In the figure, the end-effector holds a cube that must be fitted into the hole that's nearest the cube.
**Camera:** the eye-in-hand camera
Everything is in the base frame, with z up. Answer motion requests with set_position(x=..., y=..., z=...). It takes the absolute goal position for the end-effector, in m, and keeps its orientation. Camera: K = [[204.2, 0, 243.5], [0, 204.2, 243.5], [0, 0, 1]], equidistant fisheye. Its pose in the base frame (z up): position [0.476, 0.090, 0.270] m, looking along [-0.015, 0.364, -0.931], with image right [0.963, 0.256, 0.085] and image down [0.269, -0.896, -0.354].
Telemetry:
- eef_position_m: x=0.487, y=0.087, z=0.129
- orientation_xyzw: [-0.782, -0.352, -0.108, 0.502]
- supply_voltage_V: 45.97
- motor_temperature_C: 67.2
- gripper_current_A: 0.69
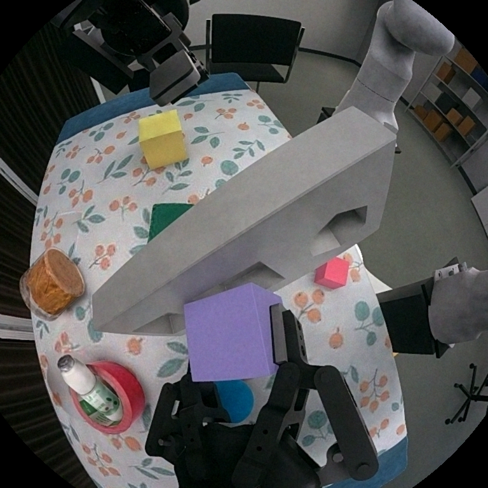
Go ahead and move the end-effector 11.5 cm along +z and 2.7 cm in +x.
set_position(x=0.514, y=0.087, z=0.244)
